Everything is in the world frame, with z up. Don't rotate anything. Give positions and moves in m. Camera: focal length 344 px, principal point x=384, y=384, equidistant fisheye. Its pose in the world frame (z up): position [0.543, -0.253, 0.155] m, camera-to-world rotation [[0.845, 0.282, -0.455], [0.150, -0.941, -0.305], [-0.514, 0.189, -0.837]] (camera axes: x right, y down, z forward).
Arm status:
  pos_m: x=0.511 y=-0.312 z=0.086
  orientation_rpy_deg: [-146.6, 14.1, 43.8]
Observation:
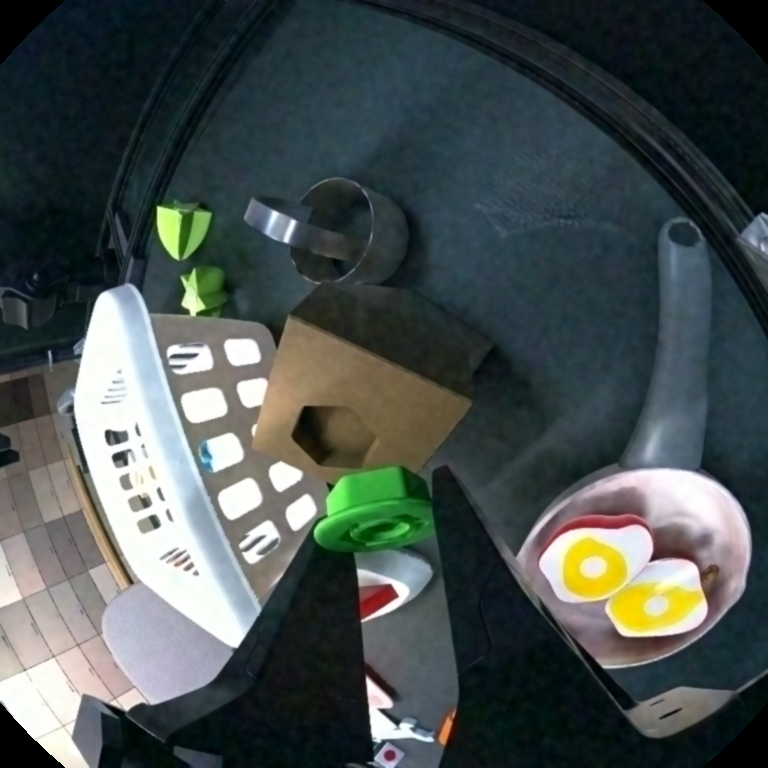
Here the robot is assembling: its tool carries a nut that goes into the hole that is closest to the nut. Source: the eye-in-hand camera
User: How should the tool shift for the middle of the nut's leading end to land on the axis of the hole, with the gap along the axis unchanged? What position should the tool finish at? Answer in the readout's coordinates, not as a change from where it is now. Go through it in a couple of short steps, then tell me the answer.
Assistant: Now at x=0.511 y=-0.312 z=0.086
Move by x=-0.015 y=-0.001 z=0.007
x: 0.511 - 0.015 = 0.496
y: -0.312 - 0.001 = -0.313
z: 0.086 + 0.007 = 0.093
Final answer: x=0.496 y=-0.313 z=0.093
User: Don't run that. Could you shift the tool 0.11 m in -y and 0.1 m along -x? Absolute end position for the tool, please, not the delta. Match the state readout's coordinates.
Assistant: x=0.411 y=-0.422 z=0.086
